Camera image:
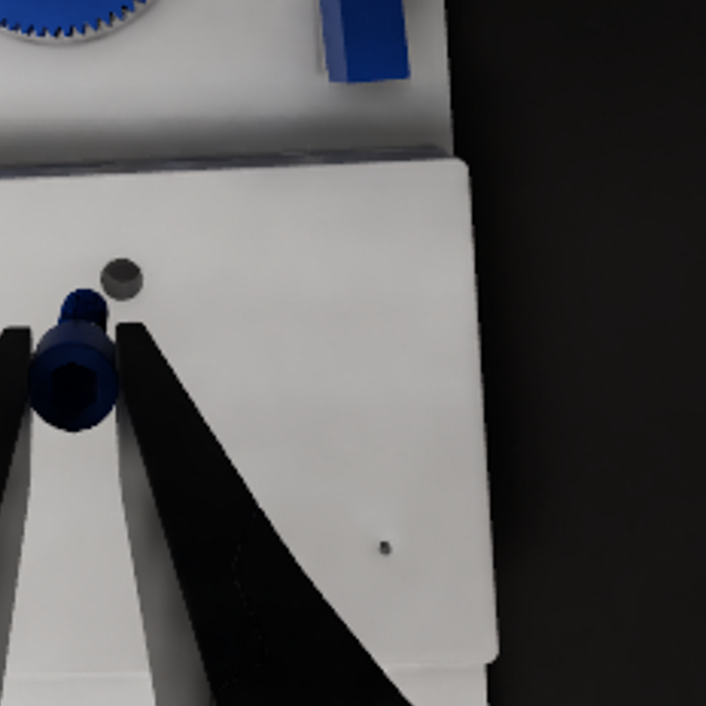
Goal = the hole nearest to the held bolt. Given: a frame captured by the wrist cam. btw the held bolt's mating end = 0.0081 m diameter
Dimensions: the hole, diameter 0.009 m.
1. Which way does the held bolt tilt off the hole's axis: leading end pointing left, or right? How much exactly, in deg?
0 degrees
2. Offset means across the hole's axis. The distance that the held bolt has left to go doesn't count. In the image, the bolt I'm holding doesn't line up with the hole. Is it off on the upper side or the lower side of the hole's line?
upper
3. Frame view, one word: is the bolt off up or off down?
up
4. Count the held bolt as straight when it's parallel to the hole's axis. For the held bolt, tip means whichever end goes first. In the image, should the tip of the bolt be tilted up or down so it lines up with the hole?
down
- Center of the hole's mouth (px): (122, 279)
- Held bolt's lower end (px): (84, 310)
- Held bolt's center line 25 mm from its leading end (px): (73, 377)
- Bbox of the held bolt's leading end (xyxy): [61, 286, 108, 333]
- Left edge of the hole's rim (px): (101, 279)
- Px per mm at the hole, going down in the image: 4.7
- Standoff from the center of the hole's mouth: 33.1 mm
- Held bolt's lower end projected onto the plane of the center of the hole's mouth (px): (95, 261)
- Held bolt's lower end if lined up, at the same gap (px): (117, 332)
